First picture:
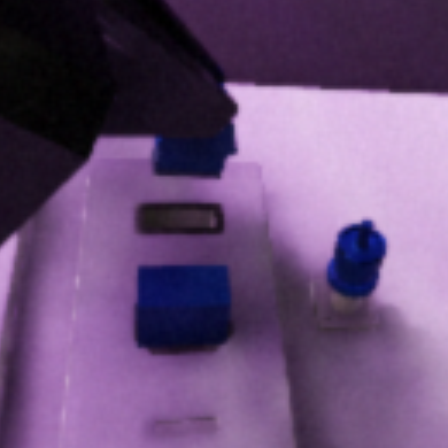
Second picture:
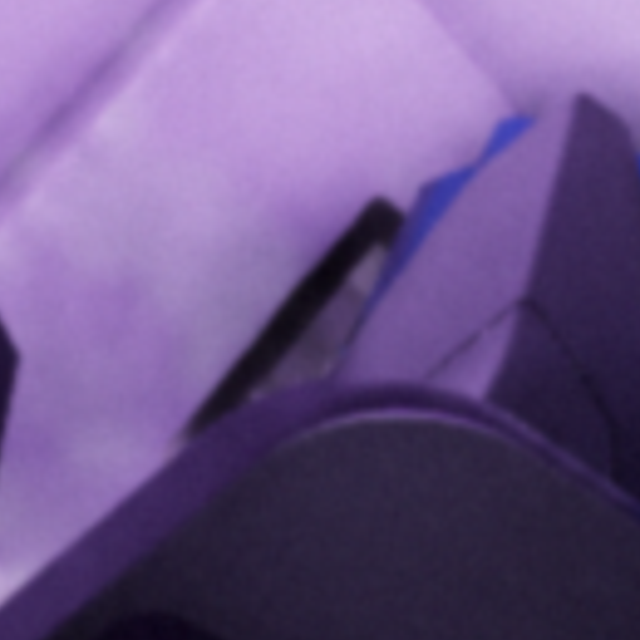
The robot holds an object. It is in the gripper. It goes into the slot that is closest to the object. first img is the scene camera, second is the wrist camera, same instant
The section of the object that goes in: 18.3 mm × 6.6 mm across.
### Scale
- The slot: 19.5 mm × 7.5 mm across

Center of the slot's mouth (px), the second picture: (330,376)
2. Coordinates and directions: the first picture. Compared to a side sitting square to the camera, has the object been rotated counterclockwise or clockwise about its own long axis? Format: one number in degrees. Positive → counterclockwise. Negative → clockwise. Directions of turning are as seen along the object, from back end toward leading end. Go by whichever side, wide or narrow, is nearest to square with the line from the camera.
20
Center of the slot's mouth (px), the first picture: (179,218)
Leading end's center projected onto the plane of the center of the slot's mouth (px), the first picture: (184,206)
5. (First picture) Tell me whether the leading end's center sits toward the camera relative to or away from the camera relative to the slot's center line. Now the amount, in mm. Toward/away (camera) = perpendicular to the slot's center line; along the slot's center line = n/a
Away, 4.5 mm
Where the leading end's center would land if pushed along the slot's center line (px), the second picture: (300,318)
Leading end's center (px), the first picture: (185,169)
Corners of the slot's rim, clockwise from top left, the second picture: (380,236), (448,307), (279,520), (206,449)
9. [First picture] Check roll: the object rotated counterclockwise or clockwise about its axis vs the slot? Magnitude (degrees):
Counterclockwise, 9°
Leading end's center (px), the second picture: (405,322)
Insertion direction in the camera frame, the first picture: [-0.21, 0.70, 0.68]
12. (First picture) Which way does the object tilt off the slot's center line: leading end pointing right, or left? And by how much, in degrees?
Left, 11°
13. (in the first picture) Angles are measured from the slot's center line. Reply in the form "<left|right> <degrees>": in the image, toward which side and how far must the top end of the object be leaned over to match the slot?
left 11
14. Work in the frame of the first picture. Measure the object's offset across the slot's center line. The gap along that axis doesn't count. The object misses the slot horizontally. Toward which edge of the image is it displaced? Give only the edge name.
right
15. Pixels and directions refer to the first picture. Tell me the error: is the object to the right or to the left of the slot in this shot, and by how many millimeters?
To the right, 1.2 millimeters
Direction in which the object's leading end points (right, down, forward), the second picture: [-0.63, 0.24, 0.74]
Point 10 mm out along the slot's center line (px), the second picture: (401,381)
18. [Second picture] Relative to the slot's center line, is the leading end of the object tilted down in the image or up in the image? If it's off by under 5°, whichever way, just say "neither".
Down
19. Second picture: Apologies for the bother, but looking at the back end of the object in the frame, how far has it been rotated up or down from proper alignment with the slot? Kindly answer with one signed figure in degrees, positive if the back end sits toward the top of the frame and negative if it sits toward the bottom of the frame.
+11°
